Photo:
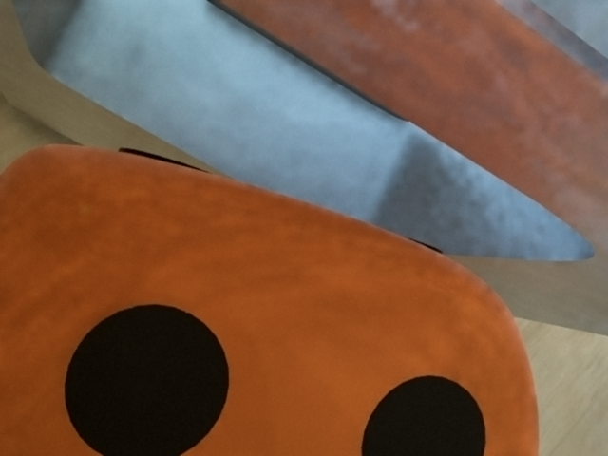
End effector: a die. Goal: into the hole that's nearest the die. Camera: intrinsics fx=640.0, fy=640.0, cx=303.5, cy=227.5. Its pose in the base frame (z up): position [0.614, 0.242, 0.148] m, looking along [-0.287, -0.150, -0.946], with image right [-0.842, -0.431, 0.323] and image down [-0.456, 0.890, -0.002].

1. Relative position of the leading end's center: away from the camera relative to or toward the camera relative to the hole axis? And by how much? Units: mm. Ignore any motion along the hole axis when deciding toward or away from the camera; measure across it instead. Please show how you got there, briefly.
Leading end at (265, 205), hole at (257, 142)
Gap along the axis ≈ 8.1 mm
Pushed straight in, it lands at (286, 165)
Its miss has a component of 7.0 px away from the camera
Scale that way ≈ 1.35 px/mm
Offset = 7.0 / 1.35 = 5.2 mm
Answer: away, 5.2 mm
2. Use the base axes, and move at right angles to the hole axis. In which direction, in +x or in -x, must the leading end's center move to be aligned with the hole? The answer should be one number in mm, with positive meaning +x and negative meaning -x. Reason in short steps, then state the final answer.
Move right ≈ -6.0 mm, along [-0.98, 0.00, 0.20]
Move away from the camera ≈ -5.2 mm, along [-0.20, 0.00, -0.98]
x: -6.0 × -0.98 + -5.2 × -0.2 = 6.9 mm
Answer: 6.9
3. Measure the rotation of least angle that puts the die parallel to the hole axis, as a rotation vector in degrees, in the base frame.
[2, 0, -10]
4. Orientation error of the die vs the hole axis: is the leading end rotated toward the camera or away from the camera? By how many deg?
toward, 4 deg
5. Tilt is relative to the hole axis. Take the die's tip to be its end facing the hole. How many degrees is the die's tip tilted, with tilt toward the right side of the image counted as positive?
-10°
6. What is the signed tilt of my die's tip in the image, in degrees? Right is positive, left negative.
-10°
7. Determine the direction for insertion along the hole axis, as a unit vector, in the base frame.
[0.00, -1.00, 0.00]
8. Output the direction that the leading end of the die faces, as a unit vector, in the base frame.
[0.18, -0.98, 0.03]
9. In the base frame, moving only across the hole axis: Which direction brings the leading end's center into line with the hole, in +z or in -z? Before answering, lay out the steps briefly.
Move right ≈ -6.0 mm, along [-0.98, 0.00, 0.20]
Move away from the camera ≈ -5.2 mm, along [-0.20, 0.00, -0.98]
z: -6.0 × 0.2 + -5.2 × -0.98 = 3.9 mm
Answer: +z
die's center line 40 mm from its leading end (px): (198, 431)
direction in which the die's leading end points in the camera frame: [0.28, -0.96, 0.07]
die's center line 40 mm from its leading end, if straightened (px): (158, 421)
